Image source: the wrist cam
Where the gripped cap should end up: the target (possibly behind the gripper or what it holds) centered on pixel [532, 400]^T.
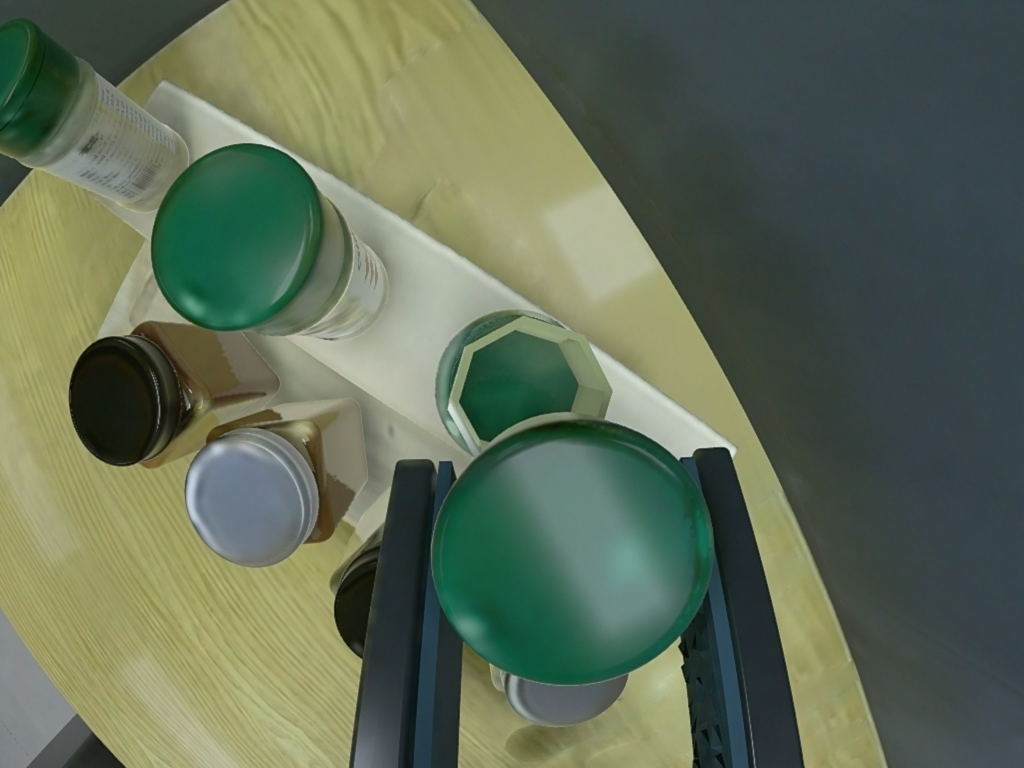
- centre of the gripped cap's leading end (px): (564, 518)
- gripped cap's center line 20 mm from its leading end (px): (574, 559)
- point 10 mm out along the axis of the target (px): (541, 406)
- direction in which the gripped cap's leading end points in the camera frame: [0.04, 0.00, 1.00]
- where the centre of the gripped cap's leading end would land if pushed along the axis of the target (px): (553, 501)
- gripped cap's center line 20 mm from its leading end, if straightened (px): (596, 567)
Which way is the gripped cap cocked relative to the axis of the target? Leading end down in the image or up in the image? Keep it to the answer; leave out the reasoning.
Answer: down
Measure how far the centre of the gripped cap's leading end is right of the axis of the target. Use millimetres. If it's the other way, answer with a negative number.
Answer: +4
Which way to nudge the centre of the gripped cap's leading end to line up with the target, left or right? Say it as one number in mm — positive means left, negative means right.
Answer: +4
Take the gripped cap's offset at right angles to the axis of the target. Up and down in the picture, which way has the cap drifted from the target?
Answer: Down
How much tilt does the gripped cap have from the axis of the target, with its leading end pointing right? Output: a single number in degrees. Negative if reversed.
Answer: +8
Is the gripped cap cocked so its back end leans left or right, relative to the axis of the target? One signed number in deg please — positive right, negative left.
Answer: -8
